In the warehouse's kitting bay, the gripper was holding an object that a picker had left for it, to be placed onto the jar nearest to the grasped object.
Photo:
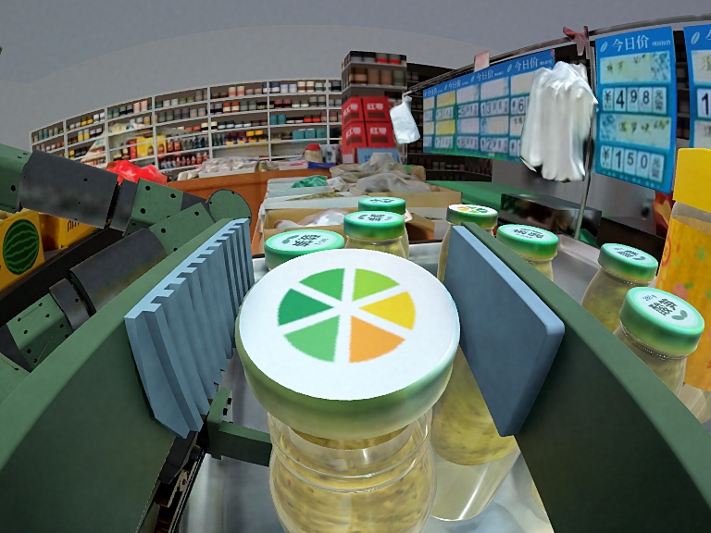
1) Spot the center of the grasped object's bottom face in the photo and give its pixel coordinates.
(347, 344)

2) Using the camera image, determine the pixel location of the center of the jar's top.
(349, 392)

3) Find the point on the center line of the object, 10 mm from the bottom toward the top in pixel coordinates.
(346, 315)

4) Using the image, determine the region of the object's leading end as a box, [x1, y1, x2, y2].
[243, 280, 452, 441]

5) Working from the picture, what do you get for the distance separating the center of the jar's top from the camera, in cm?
9.0 cm

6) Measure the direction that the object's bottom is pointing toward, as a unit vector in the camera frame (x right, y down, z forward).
[0.00, 0.82, 0.58]

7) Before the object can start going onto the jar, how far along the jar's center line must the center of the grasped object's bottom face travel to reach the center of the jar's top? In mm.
16 mm

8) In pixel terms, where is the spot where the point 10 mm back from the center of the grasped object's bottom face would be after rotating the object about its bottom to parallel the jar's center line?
(346, 309)

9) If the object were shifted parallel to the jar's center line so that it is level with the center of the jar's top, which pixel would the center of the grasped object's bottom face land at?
(349, 390)

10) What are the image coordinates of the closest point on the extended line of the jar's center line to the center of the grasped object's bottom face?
(347, 346)

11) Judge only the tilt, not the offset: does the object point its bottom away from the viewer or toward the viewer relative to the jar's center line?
away

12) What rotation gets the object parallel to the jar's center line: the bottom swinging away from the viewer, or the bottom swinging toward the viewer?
toward

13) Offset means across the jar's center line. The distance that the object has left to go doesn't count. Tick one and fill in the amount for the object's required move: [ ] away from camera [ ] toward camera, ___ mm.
Toward camera, 1 mm
